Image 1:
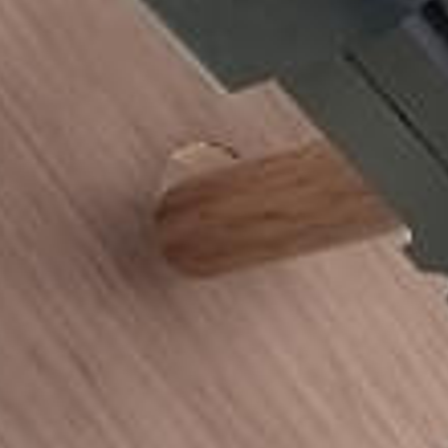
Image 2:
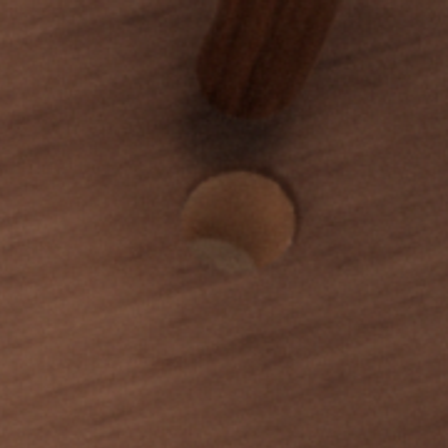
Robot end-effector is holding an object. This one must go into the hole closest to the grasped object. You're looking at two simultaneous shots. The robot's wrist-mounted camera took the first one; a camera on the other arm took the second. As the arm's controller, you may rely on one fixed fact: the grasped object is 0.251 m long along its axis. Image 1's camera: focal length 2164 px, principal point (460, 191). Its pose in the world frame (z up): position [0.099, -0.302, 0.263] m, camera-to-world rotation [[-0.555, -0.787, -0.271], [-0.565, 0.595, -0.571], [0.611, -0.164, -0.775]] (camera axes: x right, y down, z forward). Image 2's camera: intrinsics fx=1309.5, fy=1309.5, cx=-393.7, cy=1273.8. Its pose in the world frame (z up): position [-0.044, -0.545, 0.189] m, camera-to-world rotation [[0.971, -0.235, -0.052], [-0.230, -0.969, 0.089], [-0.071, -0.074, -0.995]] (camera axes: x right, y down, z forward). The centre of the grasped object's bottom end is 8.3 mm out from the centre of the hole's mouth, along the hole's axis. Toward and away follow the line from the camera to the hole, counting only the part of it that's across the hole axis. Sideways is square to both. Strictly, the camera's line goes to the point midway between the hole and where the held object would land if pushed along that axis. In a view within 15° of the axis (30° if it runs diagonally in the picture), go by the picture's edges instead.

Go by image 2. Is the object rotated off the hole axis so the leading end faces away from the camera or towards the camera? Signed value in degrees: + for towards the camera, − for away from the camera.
1
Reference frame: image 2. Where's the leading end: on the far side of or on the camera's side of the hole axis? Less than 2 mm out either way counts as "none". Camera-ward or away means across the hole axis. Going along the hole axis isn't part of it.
Far side
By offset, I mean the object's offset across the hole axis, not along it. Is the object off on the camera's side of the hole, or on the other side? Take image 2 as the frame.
the other side
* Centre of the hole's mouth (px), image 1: (209, 194)
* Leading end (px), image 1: (197, 229)
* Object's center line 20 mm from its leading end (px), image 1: (291, 203)
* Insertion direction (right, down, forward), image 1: [-0.61, 0.16, 0.77]
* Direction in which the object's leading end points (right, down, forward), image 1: [-0.60, 0.15, 0.79]
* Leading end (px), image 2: (250, 73)
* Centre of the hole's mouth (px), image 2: (240, 215)
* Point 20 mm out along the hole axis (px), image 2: (324, 36)
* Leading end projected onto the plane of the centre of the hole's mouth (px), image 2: (219, 145)
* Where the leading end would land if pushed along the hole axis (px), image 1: (160, 240)
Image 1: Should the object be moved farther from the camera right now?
Yes
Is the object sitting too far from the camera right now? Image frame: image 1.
No
